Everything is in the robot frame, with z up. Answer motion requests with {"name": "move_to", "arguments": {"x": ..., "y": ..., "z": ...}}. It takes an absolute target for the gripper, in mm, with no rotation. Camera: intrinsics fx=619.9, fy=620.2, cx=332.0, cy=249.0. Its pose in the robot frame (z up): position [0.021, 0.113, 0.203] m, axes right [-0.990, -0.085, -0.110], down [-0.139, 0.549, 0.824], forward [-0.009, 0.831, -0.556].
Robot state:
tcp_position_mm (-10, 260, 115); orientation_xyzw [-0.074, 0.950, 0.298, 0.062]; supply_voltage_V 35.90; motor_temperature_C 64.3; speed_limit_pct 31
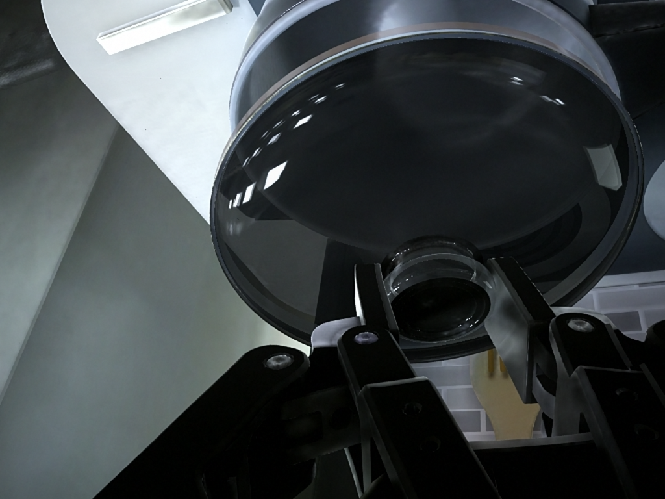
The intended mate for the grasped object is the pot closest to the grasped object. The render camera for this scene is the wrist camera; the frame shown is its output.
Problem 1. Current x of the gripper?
-10 mm
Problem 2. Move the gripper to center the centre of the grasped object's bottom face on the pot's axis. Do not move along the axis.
{"name": "move_to", "arguments": {"x": -8, "y": 261, "z": 115}}
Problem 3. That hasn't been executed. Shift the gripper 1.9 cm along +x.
{"name": "move_to", "arguments": {"x": 9, "y": 260, "z": 115}}
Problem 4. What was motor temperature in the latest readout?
64.3 C
